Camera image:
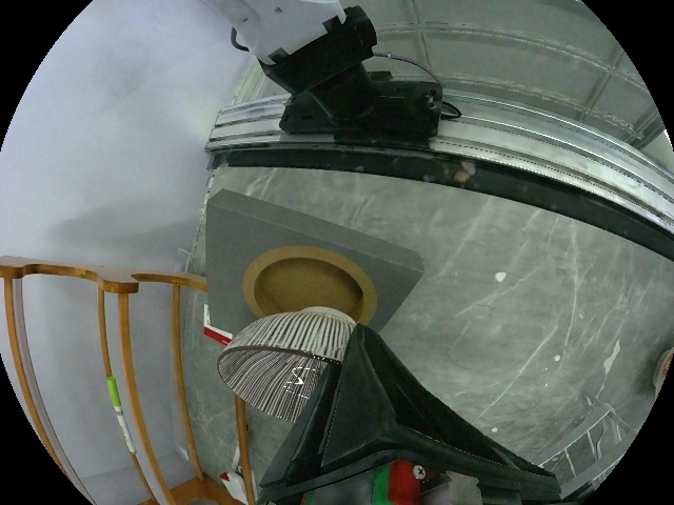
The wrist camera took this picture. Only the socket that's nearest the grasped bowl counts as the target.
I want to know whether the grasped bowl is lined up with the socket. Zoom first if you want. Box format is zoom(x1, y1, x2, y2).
zoom(150, 190, 410, 450)
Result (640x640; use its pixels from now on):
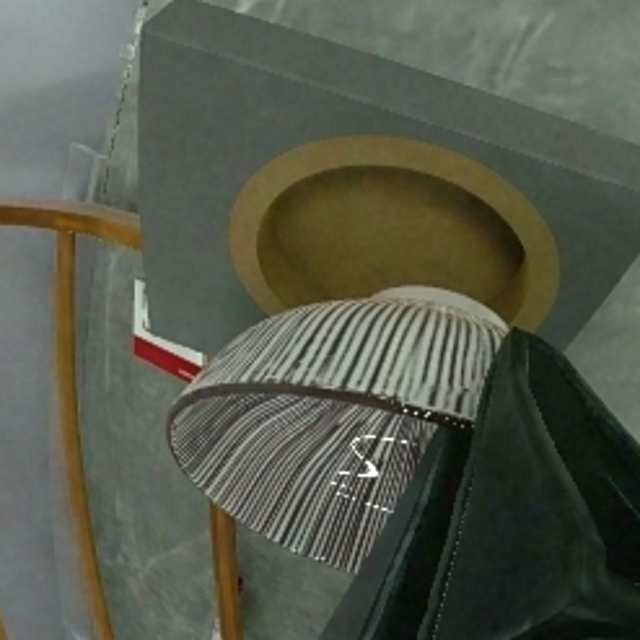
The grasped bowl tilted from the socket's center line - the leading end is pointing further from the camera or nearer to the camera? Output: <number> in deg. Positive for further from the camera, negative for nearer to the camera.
1.6
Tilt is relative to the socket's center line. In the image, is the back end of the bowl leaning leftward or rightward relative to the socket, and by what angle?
Leftward, 5.9°
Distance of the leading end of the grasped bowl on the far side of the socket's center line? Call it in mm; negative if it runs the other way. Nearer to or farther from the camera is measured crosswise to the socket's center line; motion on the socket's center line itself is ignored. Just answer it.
22.6
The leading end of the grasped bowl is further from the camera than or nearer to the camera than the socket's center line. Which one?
Further
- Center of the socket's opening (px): [389, 277]
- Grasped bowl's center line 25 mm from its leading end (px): [415, 411]
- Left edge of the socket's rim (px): [256, 251]
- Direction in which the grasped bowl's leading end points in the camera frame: [0.16, -0.53, 0.83]
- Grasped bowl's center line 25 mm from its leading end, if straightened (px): [424, 414]
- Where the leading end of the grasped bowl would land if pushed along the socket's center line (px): [434, 335]
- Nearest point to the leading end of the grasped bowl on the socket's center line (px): [387, 284]
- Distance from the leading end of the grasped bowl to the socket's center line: 27.3 mm
